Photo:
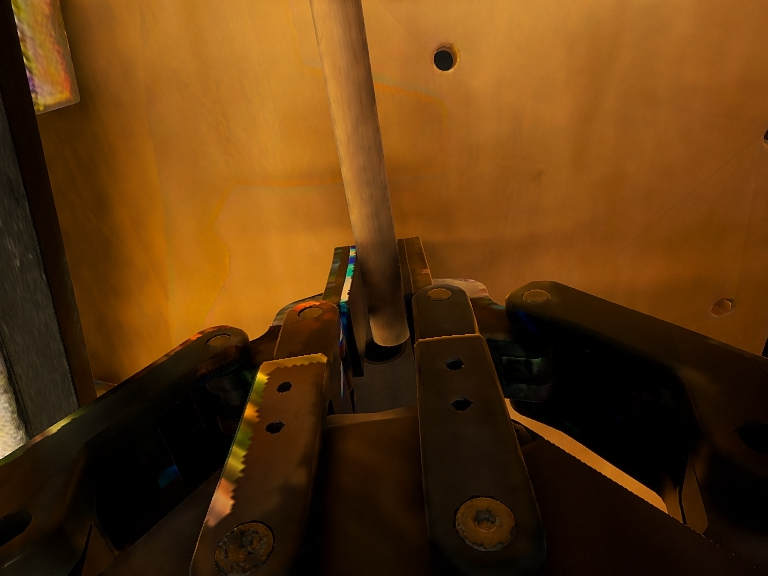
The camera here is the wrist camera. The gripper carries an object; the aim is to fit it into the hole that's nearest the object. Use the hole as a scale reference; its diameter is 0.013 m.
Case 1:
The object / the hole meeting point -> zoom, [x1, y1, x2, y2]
[310, 210, 480, 380]
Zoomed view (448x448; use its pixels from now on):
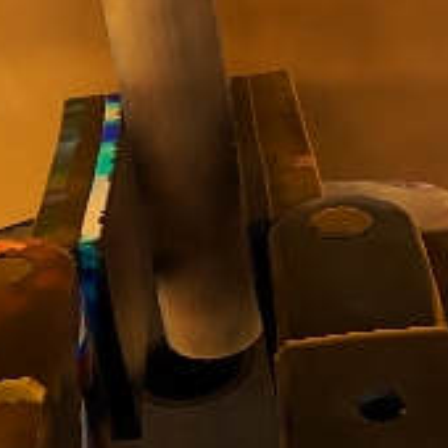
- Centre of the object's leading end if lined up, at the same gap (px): (185, 339)
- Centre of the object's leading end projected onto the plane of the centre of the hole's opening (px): (221, 358)
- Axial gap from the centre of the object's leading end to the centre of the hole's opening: 3.8 mm
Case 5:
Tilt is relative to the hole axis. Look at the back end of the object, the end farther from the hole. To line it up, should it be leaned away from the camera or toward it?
Toward it
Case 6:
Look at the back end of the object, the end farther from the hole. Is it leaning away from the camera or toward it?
Away
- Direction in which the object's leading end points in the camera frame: [0.15, 0.88, 0.46]
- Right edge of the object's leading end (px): (263, 323)
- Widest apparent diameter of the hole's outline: 108 px
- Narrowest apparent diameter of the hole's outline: 64 px
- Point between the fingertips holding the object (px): (190, 167)
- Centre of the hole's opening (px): (191, 365)
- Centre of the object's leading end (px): (215, 333)
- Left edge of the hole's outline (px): (138, 378)
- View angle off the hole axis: 54°
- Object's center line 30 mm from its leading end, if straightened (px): (160, 108)
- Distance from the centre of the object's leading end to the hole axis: 3.6 mm
